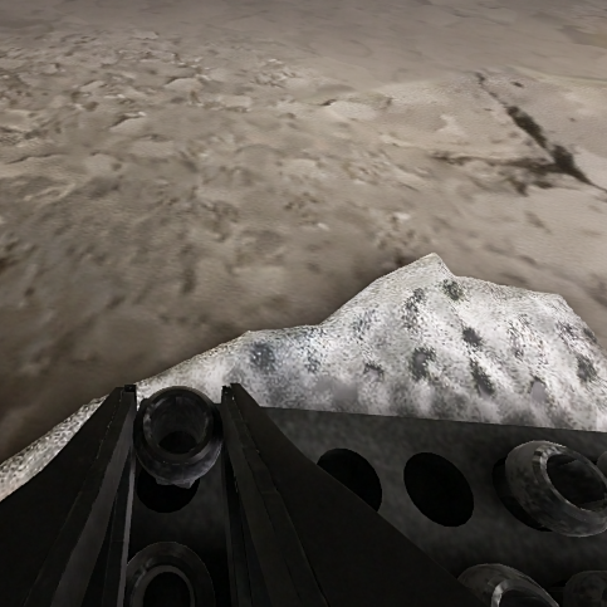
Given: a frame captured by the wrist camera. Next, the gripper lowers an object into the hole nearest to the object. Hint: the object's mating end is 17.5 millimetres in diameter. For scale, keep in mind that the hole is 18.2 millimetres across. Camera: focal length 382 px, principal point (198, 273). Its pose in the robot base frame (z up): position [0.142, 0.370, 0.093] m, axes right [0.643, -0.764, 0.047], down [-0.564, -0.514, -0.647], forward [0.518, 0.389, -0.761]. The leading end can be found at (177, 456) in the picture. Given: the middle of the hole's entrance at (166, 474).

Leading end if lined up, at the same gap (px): (166, 473)

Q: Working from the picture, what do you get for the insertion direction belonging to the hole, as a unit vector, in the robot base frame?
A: [0.00, 0.00, -1.00]

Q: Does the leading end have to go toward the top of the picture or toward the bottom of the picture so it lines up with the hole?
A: Down

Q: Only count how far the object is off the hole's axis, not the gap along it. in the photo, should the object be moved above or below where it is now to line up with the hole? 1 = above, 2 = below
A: 2

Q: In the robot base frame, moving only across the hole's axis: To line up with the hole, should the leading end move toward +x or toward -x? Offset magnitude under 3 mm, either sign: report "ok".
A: -x

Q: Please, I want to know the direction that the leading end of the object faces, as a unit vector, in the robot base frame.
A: [0.00, 0.00, -1.00]
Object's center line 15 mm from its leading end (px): (178, 440)
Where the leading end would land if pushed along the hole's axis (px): (177, 457)
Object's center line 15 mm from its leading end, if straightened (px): (178, 440)

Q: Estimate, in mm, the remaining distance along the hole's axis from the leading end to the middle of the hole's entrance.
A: Can't tell exactly when looking along the axis: about 0 to 6 mm. A side view would settle it.
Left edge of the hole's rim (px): (133, 473)
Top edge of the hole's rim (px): (168, 439)

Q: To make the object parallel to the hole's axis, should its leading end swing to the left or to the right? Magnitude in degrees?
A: 0°
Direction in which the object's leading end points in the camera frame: [-0.05, 0.64, 0.76]

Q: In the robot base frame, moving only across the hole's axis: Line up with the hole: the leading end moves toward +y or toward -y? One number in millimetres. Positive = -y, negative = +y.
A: 1
